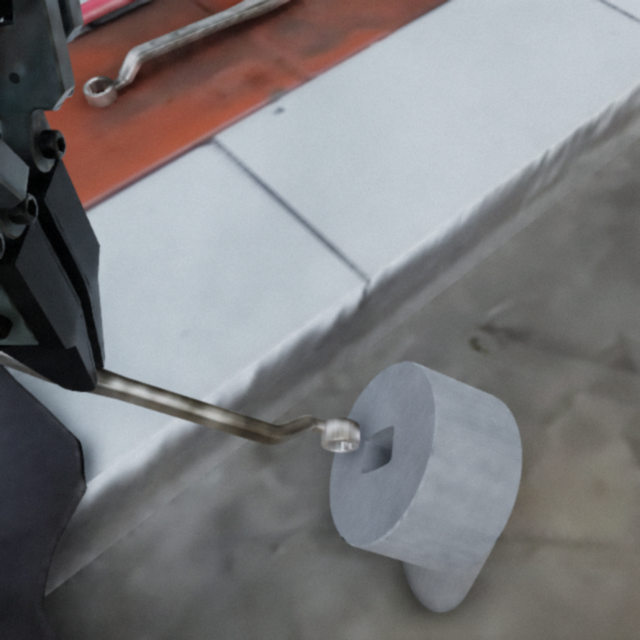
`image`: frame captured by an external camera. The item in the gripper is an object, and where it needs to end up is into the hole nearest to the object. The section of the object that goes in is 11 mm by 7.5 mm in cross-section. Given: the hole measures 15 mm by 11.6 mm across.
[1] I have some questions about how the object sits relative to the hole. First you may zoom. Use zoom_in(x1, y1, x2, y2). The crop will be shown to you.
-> zoom_in(200, 320, 400, 520)
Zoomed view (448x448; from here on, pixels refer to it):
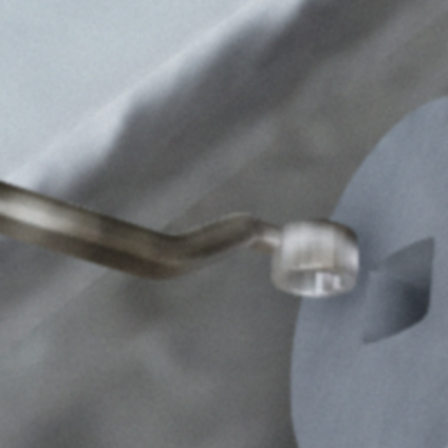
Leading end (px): (354, 268)
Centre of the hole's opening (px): (397, 291)
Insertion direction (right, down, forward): [0.86, 0.37, 0.35]
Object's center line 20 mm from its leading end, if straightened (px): (219, 219)

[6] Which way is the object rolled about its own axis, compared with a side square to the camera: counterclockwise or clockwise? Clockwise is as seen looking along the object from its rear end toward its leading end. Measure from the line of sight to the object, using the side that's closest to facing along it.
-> Counterclockwise

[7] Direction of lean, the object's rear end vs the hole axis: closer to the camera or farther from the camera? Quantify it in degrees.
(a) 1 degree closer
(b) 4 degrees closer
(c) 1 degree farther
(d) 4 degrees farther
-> d

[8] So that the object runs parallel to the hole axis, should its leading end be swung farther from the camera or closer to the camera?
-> Farther

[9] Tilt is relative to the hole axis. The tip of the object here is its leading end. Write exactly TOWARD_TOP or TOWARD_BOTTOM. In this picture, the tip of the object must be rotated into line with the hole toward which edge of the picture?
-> TOWARD_BOTTOM

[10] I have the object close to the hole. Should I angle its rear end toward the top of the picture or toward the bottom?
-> Top

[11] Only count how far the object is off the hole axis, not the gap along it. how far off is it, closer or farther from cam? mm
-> farther, 8 mm

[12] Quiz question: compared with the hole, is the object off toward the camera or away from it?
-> Away from it

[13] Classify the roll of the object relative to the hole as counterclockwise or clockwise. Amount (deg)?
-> 1 degree counterclockwise

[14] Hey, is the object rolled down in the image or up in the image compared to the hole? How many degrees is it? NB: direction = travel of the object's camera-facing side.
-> 1 degree up
